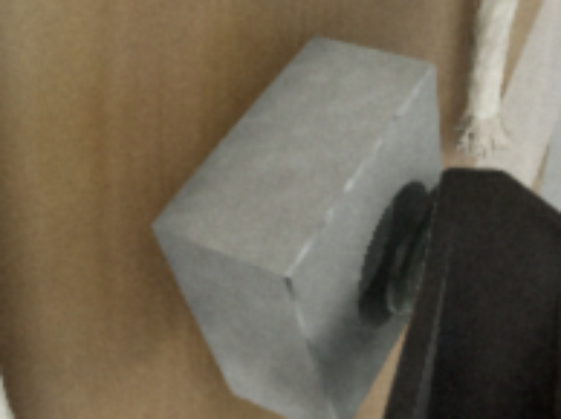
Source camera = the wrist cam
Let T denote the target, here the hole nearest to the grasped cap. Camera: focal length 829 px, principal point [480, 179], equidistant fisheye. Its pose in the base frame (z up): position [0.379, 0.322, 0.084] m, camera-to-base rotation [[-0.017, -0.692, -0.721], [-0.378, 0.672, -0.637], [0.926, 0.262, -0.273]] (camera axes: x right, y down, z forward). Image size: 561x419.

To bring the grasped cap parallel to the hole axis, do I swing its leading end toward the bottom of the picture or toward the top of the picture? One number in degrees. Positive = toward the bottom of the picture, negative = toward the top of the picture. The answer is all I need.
7
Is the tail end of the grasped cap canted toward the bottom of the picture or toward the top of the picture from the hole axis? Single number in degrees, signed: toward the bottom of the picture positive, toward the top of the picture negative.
7
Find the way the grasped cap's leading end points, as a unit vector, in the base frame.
[0.09, -0.09, -0.99]
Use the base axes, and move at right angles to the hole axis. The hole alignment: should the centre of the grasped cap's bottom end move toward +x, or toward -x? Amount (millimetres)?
1.2 mm -x
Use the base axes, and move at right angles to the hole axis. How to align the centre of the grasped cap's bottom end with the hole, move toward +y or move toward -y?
+y
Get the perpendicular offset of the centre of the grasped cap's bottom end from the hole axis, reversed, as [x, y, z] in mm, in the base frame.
[-1.2, 4.6, 0.0]
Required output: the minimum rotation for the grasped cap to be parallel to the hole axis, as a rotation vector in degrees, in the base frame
[5, 5, 0]
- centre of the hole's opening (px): [395, 255]
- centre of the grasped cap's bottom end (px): [426, 241]
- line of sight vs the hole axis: 70°
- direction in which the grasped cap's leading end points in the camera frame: [-0.89, -0.38, 0.26]
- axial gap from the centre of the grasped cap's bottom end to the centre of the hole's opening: 4.6 mm
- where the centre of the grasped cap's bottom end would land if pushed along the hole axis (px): [405, 235]
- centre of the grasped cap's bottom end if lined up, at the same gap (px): [416, 262]
